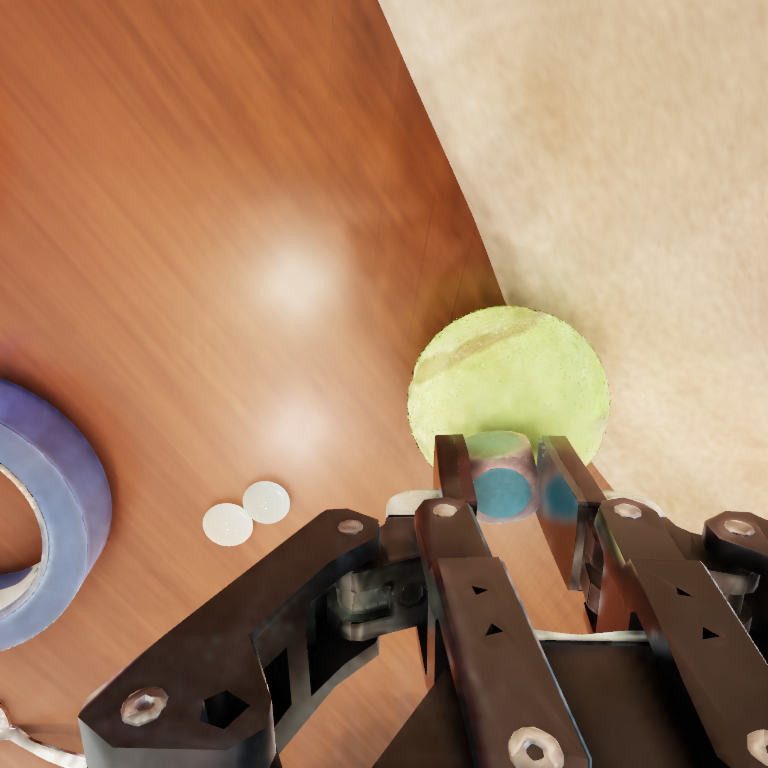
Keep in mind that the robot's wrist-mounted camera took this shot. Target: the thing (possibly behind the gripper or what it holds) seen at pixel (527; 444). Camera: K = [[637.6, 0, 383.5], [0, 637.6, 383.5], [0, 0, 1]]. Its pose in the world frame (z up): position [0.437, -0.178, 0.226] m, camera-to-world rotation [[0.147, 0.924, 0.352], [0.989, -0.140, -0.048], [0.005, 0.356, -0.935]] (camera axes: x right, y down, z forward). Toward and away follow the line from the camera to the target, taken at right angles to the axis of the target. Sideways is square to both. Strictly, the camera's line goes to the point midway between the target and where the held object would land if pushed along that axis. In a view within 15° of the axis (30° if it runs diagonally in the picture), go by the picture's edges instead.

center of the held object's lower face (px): (491, 460)
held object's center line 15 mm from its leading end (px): (499, 481)
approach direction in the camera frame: [-0.01, -0.36, 0.93]
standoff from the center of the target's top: 1.2 mm
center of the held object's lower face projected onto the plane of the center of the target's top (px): (491, 458)
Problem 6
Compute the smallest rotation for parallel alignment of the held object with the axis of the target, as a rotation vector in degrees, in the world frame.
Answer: [-1, 6, 0]
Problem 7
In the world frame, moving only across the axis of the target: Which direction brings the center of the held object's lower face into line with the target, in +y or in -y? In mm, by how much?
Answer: +y, 10.4 mm
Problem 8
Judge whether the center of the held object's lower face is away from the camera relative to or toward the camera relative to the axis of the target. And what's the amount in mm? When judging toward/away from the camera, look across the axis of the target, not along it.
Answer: away, 0.1 mm
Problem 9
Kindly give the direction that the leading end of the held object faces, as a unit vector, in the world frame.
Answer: [0.11, 0.01, -0.99]
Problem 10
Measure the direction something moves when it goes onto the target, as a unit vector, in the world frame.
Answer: [0.00, 0.00, -1.00]
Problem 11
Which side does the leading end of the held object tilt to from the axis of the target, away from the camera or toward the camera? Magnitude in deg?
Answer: away, 6°
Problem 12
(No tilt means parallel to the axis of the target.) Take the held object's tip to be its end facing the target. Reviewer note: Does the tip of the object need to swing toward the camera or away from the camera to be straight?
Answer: The tip needs to swing 6° toward the camera.
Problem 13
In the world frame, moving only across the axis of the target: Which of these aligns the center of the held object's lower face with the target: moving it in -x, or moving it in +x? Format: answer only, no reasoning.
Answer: -x
